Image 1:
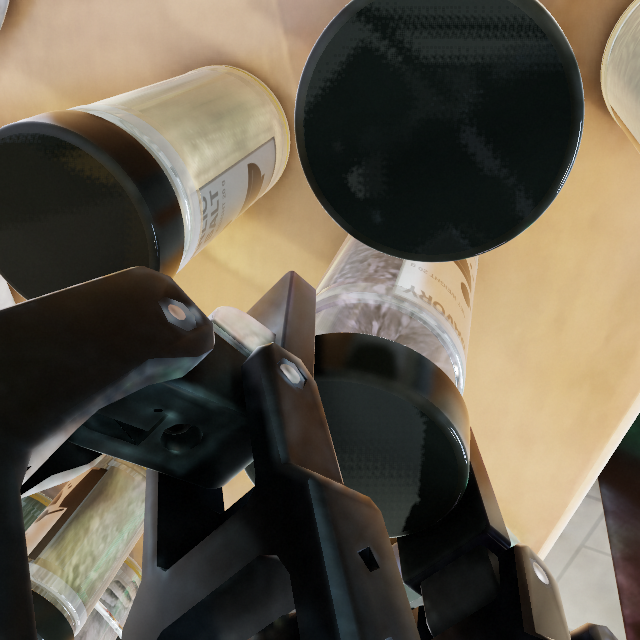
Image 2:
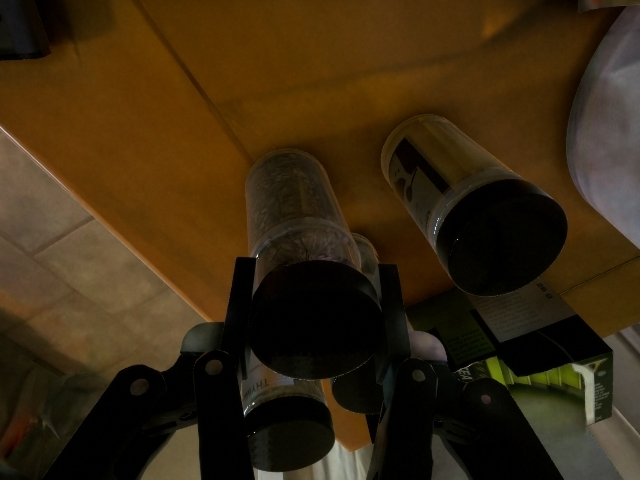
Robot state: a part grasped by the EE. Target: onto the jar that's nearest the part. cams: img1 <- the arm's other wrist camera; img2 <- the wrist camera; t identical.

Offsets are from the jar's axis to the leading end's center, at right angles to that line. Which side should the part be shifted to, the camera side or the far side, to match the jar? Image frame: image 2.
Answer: The camera side, 2.4 mm.
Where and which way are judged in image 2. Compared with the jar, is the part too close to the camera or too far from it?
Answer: Too far
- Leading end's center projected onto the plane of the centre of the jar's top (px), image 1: [374, 372]
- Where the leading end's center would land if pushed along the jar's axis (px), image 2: [307, 278]
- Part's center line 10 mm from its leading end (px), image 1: [349, 457]
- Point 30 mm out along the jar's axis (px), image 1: [336, 467]
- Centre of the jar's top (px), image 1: [368, 378]
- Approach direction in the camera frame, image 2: [-0.17, -0.56, 0.81]
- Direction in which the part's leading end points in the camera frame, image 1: [0.21, -0.55, 0.81]
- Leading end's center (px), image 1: [357, 421]
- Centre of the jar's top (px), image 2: [306, 274]
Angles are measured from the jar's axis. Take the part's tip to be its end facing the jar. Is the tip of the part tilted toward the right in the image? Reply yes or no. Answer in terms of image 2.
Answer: yes
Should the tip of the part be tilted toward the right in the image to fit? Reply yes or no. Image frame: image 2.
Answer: no
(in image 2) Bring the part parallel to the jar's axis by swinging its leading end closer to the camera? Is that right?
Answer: Yes
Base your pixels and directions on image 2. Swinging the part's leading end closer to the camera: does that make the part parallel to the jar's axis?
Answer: Yes
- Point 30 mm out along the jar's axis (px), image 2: [319, 331]
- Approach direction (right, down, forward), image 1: [0.27, -0.49, 0.83]
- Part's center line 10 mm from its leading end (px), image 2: [316, 332]
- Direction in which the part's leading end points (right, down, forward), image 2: [-0.08, -0.55, 0.83]
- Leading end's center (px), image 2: [314, 311]
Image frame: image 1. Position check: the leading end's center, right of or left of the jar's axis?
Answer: Right
